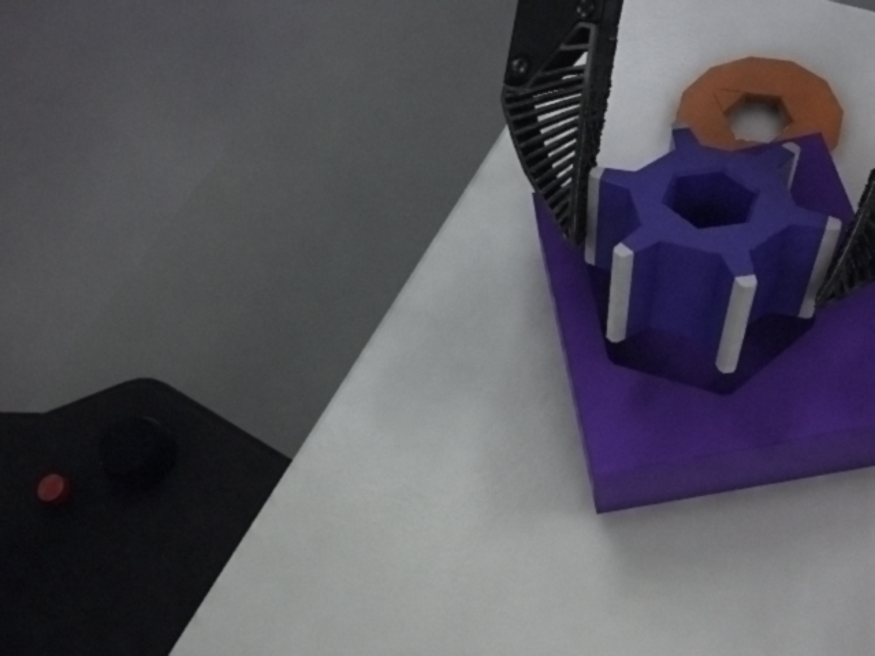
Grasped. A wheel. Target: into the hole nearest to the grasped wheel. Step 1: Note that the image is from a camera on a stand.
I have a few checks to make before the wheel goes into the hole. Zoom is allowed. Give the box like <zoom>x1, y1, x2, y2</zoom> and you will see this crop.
<zoom>415, 40, 875, 500</zoom>
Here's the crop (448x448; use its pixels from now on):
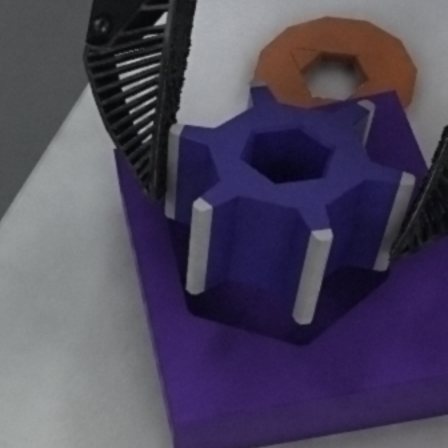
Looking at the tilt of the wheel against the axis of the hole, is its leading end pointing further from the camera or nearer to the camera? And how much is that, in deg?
Nearer, 14°
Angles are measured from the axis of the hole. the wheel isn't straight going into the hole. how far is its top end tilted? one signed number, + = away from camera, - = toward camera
+14°
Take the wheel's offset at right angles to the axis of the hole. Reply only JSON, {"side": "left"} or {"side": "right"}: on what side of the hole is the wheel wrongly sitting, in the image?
{"side": "left"}
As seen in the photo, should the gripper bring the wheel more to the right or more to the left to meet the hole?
It should bring it more to the right.
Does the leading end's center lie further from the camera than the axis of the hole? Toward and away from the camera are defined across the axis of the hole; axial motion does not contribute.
No
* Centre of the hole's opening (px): [274, 245]
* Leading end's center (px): [272, 238]
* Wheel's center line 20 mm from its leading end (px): [280, 193]
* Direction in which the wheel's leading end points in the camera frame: [0.08, 0.65, 0.75]
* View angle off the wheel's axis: 44°
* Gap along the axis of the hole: 14 mm
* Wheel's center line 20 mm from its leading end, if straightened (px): [276, 206]
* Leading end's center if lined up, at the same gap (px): [277, 224]
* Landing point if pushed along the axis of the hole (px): [269, 259]
